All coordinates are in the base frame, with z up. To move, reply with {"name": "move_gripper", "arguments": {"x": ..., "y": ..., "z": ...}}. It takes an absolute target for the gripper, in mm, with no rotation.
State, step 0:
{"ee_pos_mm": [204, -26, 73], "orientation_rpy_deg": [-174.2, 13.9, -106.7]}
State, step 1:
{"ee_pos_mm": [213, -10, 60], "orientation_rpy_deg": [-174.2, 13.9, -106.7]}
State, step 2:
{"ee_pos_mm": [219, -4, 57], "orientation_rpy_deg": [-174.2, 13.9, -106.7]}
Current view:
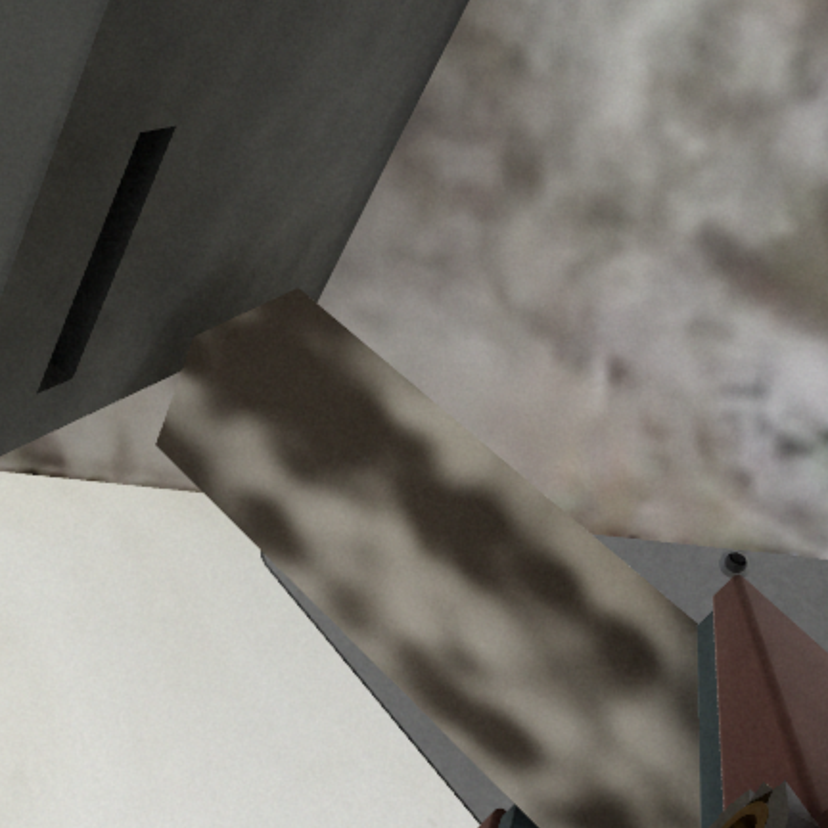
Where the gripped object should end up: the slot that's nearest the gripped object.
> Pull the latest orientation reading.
[-174.2, 13.9, -106.7]
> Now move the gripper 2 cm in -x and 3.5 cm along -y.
{"name": "move_gripper", "arguments": {"x": 199, "y": -39, "z": 57}}
